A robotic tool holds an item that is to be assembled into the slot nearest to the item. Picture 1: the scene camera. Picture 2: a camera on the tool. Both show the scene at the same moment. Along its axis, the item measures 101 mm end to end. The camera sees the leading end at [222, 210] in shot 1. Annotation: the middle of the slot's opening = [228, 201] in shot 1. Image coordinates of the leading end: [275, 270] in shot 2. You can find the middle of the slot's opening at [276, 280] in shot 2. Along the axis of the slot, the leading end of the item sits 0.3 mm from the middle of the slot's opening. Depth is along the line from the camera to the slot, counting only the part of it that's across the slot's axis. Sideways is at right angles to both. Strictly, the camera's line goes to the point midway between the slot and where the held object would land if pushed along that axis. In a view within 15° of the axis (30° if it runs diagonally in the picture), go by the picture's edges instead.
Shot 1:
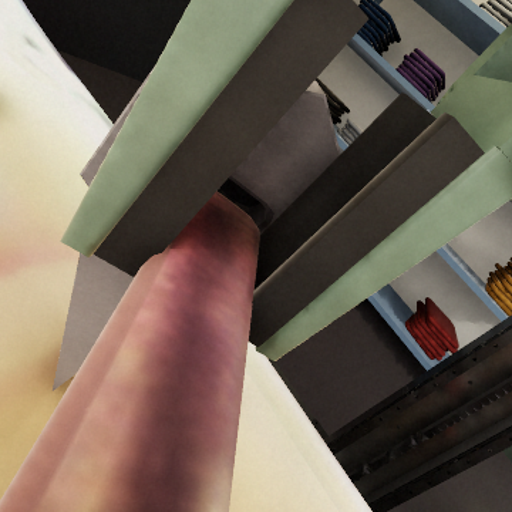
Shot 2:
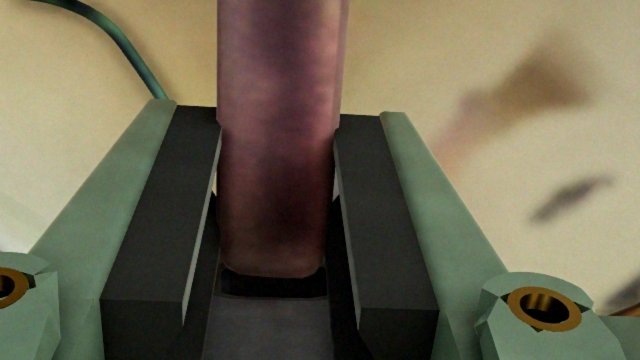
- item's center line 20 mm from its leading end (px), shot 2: [279, 163]
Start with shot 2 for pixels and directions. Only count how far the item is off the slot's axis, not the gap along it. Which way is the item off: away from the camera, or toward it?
away
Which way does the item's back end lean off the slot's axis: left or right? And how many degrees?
0 degrees
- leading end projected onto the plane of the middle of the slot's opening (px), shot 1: [222, 209]
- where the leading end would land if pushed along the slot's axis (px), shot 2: [275, 271]
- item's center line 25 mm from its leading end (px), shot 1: [199, 281]
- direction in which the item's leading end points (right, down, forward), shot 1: [-0.06, -0.46, 0.88]
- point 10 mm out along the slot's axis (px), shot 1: [221, 223]
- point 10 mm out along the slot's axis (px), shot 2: [278, 228]
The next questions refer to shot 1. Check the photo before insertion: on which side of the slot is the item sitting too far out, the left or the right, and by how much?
The left, 0.7 mm
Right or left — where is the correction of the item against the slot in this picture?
Right
